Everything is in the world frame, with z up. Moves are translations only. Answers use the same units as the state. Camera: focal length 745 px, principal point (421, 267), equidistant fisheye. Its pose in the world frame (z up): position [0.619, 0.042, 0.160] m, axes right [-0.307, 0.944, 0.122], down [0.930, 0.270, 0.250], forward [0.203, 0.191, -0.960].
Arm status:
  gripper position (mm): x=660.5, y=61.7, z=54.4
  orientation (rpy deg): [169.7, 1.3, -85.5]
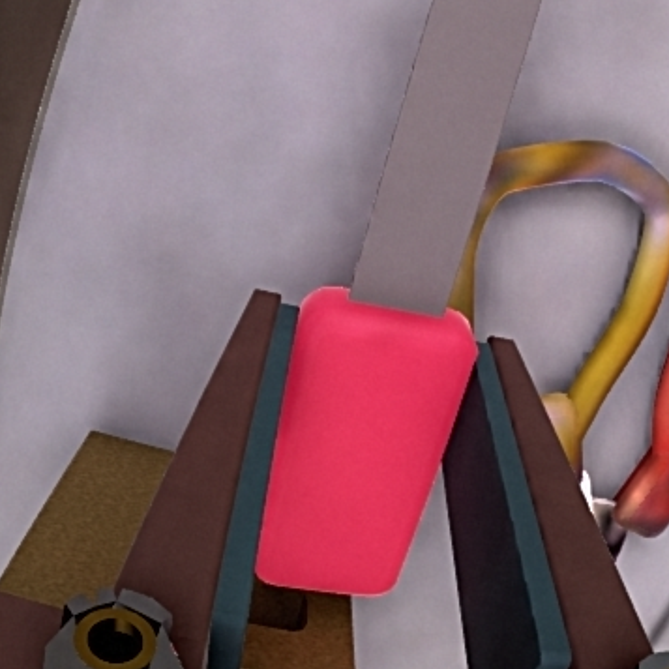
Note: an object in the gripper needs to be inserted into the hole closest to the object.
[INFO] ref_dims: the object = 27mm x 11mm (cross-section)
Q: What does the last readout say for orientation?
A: [169.7, 1.3, -85.5]
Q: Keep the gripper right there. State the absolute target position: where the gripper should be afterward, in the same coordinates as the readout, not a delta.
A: x=660.5, y=61.7, z=54.4
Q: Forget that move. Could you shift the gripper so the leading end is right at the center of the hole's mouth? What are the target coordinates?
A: x=668.6, y=46.7, z=57.1
